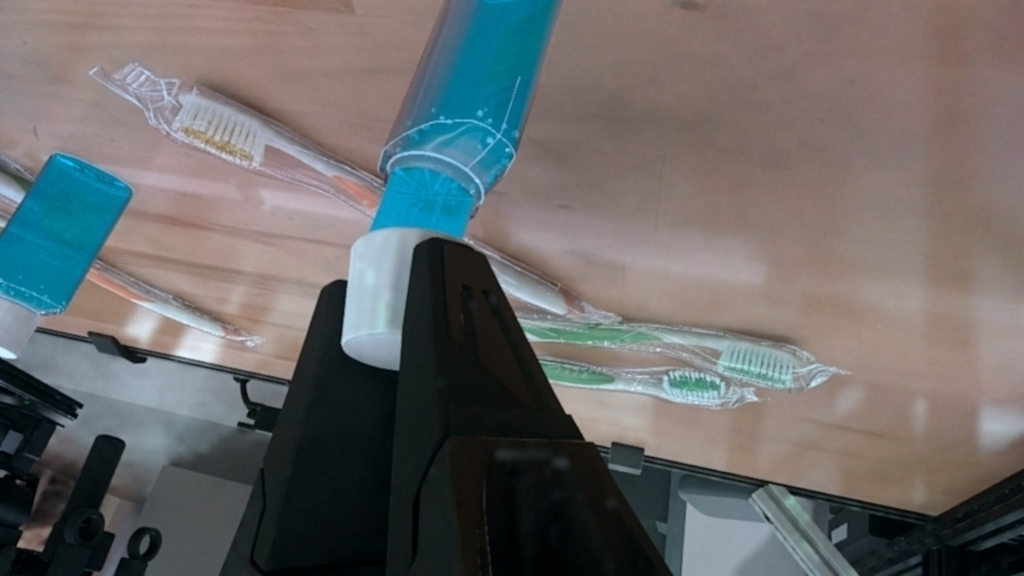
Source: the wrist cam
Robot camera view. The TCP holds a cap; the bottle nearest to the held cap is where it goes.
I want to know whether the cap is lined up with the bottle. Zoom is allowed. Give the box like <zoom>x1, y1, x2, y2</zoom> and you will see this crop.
<zoom>320, 110, 540, 330</zoom>
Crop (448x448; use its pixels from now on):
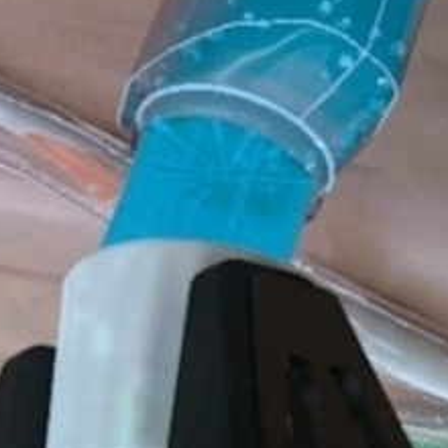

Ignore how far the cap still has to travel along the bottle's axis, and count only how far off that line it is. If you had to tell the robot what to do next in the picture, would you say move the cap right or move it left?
I'd say move it left.

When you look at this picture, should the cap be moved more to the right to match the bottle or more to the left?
left

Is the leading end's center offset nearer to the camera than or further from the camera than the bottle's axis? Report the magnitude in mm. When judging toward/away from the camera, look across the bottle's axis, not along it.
9.5 mm nearer

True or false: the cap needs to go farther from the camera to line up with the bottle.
True

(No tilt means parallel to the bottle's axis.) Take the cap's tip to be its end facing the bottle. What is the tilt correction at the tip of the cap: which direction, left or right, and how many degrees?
Right, 12.3°

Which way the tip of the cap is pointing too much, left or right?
It points too much to the left.

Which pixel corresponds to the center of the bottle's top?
[185, 289]

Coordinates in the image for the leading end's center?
[197, 298]

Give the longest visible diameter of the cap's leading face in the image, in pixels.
266

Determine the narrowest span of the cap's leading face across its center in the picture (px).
109

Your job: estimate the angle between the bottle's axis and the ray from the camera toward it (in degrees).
63.6

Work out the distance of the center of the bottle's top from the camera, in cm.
14.6 cm

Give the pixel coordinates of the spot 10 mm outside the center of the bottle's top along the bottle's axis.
[152, 381]

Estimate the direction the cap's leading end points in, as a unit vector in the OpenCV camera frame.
[0.04, -0.92, 0.38]

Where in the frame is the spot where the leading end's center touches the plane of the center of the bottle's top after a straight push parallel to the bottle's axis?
[214, 249]

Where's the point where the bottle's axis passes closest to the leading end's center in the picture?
[168, 336]
